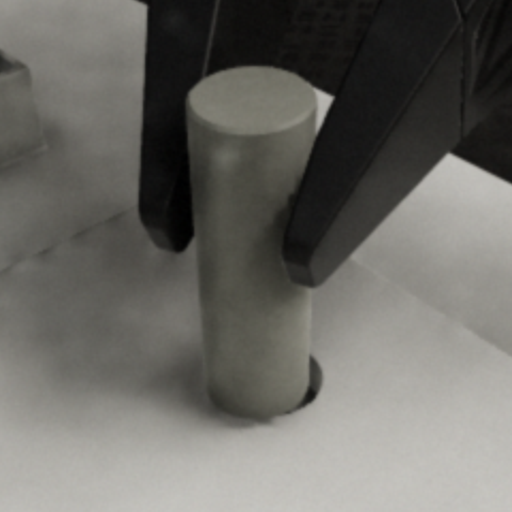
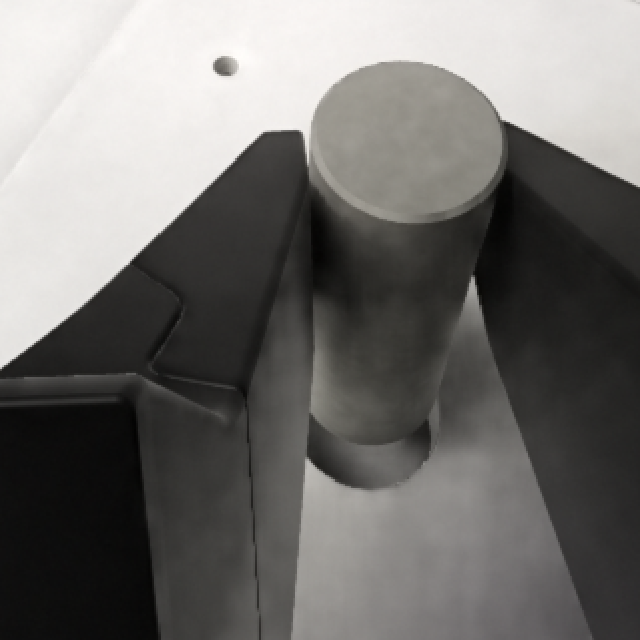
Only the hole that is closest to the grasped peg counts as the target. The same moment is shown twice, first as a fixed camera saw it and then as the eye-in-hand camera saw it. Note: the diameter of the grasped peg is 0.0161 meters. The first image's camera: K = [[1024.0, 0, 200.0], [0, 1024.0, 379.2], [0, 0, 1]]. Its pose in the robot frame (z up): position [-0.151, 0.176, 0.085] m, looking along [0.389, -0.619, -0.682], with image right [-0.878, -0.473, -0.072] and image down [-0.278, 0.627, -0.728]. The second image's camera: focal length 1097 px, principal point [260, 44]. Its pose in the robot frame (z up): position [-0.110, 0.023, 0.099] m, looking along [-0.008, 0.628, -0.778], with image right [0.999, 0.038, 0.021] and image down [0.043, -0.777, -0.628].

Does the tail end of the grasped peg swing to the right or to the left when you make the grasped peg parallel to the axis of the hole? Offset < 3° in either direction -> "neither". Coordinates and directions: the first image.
neither
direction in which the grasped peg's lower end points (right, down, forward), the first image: [0.05, 0.71, 0.70]
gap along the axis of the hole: 1.4 mm
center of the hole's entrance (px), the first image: [267, 377]
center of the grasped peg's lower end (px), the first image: [256, 383]
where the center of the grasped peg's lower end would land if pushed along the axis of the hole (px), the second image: [366, 382]
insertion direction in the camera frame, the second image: [-0.02, 0.63, 0.78]
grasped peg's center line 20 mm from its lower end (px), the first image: [254, 284]
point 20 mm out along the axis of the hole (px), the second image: [384, 338]
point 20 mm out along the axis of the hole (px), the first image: [263, 277]
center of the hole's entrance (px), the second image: [365, 411]

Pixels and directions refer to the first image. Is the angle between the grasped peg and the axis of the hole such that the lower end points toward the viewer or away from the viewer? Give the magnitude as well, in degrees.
1° away
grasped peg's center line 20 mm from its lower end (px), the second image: [381, 299]
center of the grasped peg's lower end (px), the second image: [368, 378]

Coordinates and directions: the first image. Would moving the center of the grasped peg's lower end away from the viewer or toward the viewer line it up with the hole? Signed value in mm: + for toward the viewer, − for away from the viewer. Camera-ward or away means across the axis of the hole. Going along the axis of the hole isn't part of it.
-2.9
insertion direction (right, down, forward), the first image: [0.07, 0.73, 0.68]
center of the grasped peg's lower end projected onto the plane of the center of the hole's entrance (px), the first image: [256, 390]
